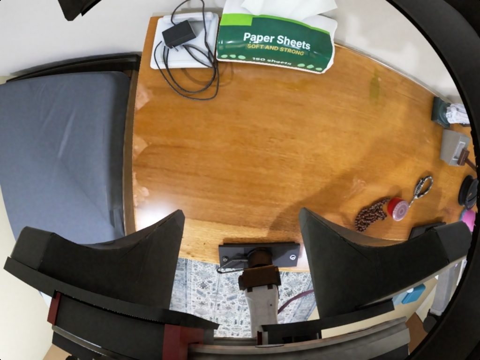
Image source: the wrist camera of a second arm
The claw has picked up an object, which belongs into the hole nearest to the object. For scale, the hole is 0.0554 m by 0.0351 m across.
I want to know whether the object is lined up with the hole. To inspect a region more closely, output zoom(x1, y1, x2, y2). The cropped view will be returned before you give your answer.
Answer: zoom(380, 90, 480, 190)
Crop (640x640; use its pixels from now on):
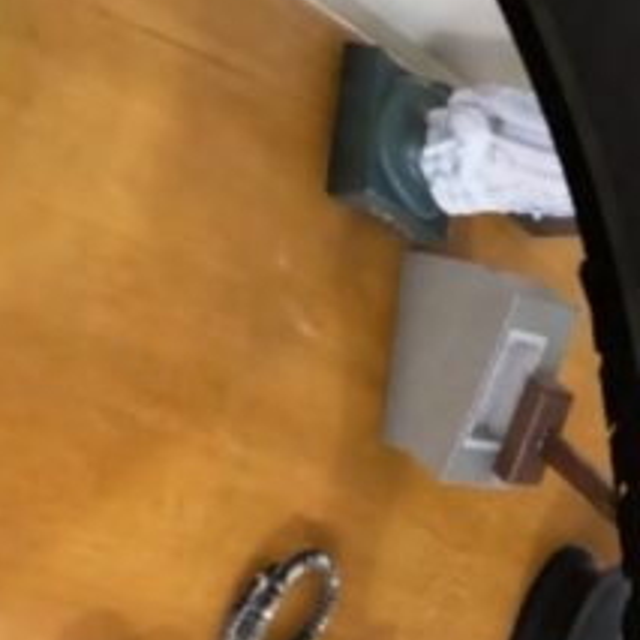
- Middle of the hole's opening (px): [506, 392]
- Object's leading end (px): [525, 426]
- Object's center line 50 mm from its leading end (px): [586, 481]
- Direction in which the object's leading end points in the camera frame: [0.11, -0.58, 0.81]
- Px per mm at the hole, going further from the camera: 1.0
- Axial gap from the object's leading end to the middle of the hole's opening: 3.5 mm
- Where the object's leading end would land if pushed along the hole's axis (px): [520, 422]
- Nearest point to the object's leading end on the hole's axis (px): [510, 395]
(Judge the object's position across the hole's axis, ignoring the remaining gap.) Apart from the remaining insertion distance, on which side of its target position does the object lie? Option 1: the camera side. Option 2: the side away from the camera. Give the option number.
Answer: 2
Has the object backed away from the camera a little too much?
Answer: Yes
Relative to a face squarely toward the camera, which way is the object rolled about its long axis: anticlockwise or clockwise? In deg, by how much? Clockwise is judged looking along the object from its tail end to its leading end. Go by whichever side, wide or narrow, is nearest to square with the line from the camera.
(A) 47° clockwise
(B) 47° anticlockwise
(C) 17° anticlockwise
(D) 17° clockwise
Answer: C
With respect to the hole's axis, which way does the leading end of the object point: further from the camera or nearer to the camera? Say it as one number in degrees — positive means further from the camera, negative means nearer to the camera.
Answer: 4
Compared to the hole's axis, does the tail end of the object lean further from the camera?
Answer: No
